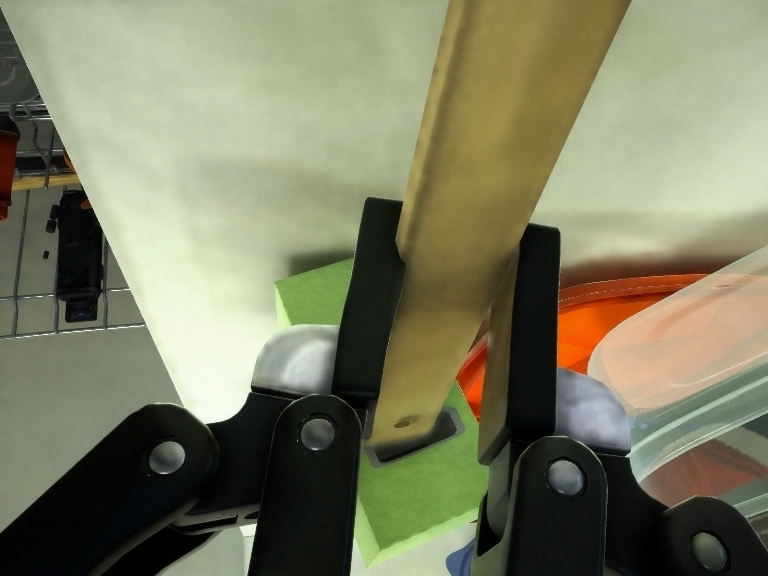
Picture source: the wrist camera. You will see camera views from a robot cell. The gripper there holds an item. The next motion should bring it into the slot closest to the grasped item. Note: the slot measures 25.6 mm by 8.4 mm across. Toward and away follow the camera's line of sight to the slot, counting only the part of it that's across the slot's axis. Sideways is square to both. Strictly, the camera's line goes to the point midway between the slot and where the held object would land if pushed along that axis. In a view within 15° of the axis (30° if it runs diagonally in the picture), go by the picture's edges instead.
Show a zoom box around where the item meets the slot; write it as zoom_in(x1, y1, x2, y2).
zoom_in(250, 260, 490, 500)
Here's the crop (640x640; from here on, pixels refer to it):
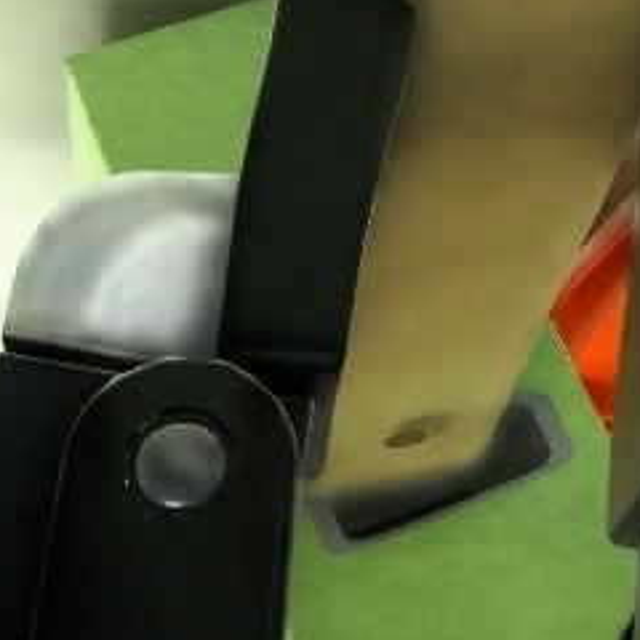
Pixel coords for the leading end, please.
[371, 461]
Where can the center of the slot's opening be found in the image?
[439, 469]
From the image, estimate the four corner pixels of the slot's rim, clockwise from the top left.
[318, 476], [524, 395], [557, 462], [348, 547]
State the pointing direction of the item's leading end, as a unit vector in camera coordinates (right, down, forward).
[-0.10, 0.51, 0.85]
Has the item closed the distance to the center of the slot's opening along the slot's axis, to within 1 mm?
yes
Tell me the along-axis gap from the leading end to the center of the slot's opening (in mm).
0 mm
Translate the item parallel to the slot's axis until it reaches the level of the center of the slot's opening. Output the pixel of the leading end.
[370, 462]
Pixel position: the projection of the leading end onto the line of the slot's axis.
[439, 468]
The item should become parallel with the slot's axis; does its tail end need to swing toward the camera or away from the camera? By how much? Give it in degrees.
toward, 1 degree
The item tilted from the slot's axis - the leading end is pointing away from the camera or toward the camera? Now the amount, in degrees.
toward, 1 degree
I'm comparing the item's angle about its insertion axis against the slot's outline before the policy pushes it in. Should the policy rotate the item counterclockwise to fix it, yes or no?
Yes.
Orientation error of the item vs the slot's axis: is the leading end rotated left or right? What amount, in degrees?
right, 1 degree
